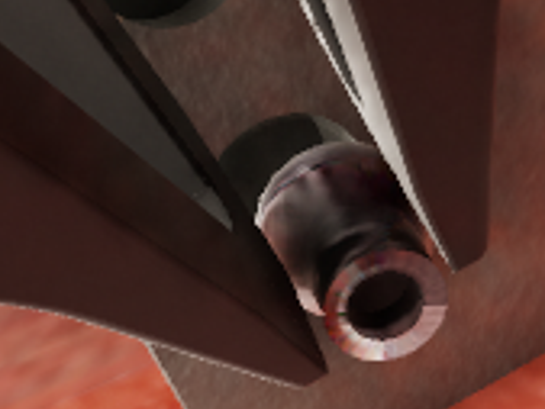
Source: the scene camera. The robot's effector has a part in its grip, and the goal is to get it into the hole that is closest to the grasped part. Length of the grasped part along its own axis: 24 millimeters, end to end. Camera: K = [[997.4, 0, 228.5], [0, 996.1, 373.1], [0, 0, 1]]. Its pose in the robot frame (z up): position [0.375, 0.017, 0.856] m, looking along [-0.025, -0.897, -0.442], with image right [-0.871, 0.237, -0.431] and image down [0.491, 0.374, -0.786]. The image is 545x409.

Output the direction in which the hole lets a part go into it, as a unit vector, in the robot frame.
[0.00, -1.00, 0.00]
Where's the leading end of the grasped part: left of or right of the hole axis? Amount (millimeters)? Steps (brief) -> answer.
Leading end at (333, 214), hole at (288, 197)
Gap along the axis ≈ 9.5 mm
Pushed straight in, it lands at (305, 194)
Its miss has a component of 16.9 px right
Scale that way ≈ 8.69 px/mm
Offset = 16.9 / 8.69 = 1.9 mm
Answer: right, 1.9 mm
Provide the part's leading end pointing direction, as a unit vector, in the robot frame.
[-0.19, -0.98, -0.01]
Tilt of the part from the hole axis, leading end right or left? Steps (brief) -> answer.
Leading end at (333, 214)
20 mm back along its center line: (370, 287)
If it were straight, that would be at (412, 269)
The difference has a component of 39.2 px left
At about 11.17 px/mm, that's 39.2 / 11.17 = 3.5 mm
Its rear end leans asin(3.5 / 20) = 10° that way, so its leading end points right
Answer: right
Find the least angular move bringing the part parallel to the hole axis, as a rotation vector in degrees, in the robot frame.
[-1, 0, 11]
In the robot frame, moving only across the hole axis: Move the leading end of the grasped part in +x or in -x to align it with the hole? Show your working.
Move right ≈ -1.9 mm, along [-0.90, 0.00, -0.44]
Move down in the image ≈ 0.2 mm, along [0.44, 0.00, -0.90]
x: -1.9 × -0.9 + 0.2 × 0.44 = 1.8 mm
Answer: +x
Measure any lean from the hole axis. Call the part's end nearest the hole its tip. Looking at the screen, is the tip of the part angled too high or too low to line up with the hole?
Too high
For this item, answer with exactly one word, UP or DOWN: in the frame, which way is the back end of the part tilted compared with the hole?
DOWN
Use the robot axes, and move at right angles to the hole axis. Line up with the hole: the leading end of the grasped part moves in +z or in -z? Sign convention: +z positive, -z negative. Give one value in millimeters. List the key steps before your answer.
Move right ≈ -1.9 mm, along [-0.90, 0.00, -0.44]
Move down in the image ≈ 0.2 mm, along [0.44, 0.00, -0.90]
z: -1.9 × -0.44 + 0.2 × -0.9 = 0.7 mm
Answer: 0.7
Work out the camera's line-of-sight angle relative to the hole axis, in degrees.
21°
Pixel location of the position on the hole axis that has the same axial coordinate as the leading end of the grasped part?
(315, 217)
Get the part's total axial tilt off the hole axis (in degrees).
11°
